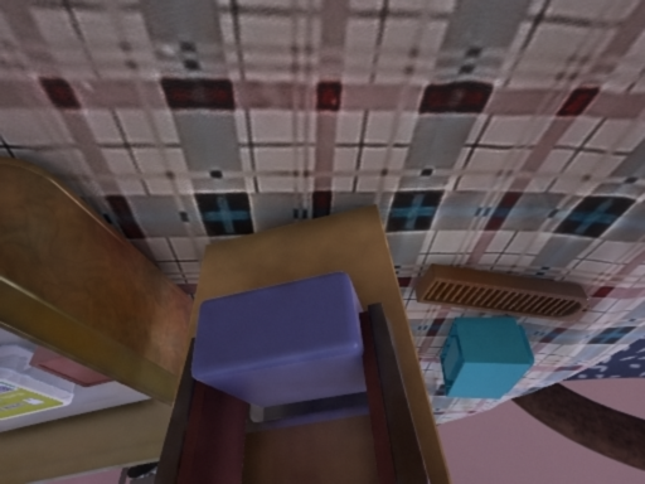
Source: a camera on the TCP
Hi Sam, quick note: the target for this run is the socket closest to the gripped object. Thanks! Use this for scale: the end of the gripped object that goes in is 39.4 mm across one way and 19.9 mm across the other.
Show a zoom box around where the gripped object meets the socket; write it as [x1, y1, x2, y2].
[210, 234, 460, 484]
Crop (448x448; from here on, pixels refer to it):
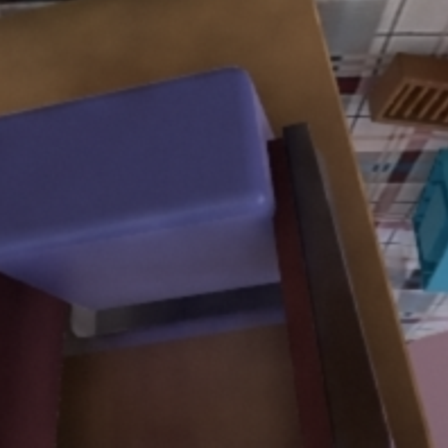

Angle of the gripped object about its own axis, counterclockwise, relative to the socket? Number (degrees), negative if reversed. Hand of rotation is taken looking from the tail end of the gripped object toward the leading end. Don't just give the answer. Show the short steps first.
Across its leading end, its midline runs from (87, 255) to (296, 220)
Matched to the socket, that would run from (87, 256) to (296, 218)
So it's rolled about 1° clockwise
So: -1

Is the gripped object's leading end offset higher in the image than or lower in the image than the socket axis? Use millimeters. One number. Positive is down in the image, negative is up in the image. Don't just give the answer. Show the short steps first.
Leading end at (189, 238), socket at (190, 245)
Gap along the axis ≈ 2.3 mm
Pushed straight in, it lands at (192, 243)
Its miss has a component of 1.9 px up in the image
Scale that way ≈ 5.51 px/mm
Offset = 1.9 / 5.51 = 0.3 mm
So: -0.3

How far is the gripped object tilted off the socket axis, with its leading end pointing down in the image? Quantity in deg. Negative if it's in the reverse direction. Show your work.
Leading end at (189, 238)
30 mm back along its center line: (132, 182)
If it were straight, that would be at (133, 159)
The difference has a component of 21.8 px down in the image
At about 6.51 px/mm, that's 21.8 / 6.51 = 3.3 mm
Its tail end leans asin(3.3 / 30) = 6° that way, so its leading end points up in the image
So: -6
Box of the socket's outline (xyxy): [69, 159, 327, 339]
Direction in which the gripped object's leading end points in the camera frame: [0.25, 0.55, 0.80]
